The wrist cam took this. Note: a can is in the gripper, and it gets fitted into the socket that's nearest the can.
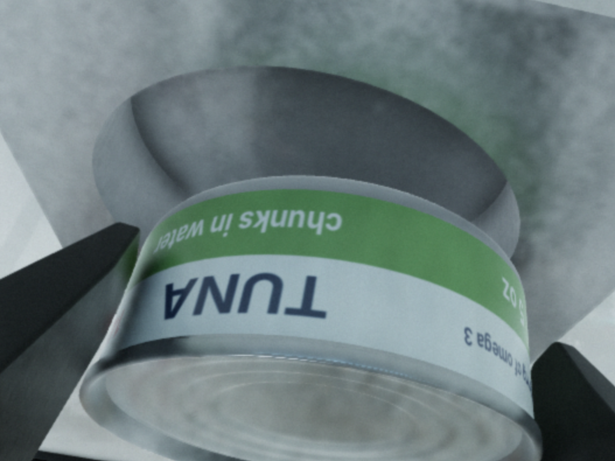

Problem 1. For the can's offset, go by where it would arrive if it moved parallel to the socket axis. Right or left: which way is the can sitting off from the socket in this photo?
right
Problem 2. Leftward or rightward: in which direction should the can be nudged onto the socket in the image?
Leftward
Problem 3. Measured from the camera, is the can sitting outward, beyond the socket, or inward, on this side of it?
Outward
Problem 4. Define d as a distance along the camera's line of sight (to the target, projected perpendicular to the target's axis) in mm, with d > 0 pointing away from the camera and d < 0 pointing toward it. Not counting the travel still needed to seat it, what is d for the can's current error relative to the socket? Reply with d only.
16.2
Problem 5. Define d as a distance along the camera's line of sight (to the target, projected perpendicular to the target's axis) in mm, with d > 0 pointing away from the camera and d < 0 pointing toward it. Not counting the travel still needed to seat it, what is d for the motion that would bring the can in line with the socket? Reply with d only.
-16.2
